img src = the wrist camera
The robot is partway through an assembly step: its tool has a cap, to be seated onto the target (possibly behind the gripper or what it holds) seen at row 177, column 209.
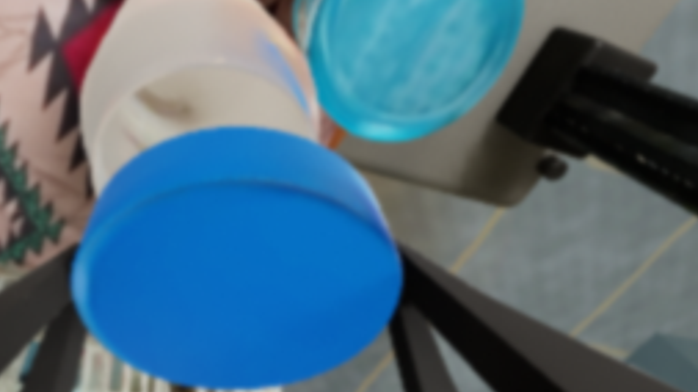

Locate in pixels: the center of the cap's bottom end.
(237, 253)

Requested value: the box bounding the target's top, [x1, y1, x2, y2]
[90, 62, 321, 264]

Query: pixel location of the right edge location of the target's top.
(321, 159)

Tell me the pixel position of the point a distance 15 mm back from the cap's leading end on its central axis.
(238, 297)

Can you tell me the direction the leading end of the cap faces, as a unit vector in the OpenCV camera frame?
[-0.02, -0.61, 0.79]

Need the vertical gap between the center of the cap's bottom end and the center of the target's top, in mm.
29 mm

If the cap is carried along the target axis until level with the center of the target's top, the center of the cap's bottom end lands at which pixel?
(226, 195)

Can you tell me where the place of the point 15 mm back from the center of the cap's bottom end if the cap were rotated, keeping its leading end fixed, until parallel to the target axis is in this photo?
(244, 293)

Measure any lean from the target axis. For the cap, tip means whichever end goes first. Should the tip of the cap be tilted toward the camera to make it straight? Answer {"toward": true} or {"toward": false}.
{"toward": false}

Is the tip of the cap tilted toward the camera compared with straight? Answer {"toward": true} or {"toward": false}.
{"toward": true}

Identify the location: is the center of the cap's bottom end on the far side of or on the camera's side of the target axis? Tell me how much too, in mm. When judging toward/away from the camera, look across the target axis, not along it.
far side, 8 mm

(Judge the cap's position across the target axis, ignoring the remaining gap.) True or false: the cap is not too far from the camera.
False

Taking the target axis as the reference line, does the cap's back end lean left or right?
left

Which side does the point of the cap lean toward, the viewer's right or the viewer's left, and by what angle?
The viewer's right, 6.5°
